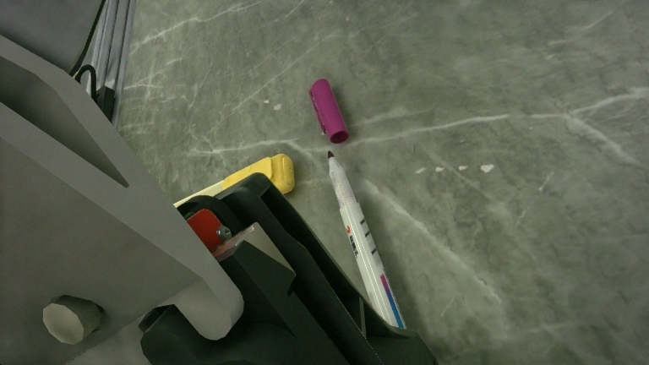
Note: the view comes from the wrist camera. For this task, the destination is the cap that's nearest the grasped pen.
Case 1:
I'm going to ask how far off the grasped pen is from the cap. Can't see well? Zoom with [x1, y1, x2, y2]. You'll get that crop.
[280, 120, 380, 220]
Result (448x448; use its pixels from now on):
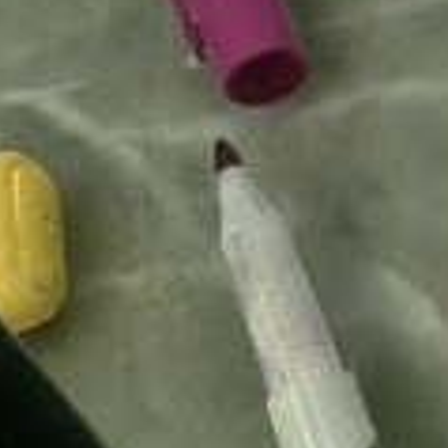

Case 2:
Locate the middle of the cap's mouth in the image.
x=266, y=78

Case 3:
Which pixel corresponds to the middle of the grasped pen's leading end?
x=219, y=139

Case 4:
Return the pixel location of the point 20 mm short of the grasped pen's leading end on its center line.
x=269, y=278

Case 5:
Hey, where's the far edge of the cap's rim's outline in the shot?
x=273, y=100

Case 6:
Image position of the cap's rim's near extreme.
x=258, y=56

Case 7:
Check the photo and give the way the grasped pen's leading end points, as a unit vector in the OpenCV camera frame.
[-0.28, -0.82, 0.50]

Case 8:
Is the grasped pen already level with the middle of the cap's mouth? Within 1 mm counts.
no

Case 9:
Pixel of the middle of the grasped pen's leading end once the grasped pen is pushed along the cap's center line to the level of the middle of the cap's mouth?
x=200, y=87

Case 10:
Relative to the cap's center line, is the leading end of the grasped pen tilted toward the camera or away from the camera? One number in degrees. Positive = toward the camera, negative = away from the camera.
1.0

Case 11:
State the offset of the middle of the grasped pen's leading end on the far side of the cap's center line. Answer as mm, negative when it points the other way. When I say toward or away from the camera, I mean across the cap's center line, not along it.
-3

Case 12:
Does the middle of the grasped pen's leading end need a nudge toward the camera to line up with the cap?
no

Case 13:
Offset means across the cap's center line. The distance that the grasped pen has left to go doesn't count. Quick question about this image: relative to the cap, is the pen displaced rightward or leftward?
It's displaced leftward.

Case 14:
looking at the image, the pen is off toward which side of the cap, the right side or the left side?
the left side

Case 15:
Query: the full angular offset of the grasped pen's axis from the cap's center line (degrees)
1.0
